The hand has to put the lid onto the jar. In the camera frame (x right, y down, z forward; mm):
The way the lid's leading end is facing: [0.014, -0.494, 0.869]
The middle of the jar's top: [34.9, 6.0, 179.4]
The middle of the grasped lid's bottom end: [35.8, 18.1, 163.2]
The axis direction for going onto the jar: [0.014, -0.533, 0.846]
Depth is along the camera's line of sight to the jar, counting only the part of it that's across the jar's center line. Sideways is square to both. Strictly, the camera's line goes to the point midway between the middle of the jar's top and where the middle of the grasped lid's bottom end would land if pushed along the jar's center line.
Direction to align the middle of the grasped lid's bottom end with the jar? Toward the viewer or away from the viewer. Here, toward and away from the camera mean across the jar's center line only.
Toward
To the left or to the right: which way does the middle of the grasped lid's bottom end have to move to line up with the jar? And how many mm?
Left, 0.6 mm
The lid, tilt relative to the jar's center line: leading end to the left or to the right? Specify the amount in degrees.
Left, 1°
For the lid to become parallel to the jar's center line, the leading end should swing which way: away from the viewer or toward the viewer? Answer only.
Toward
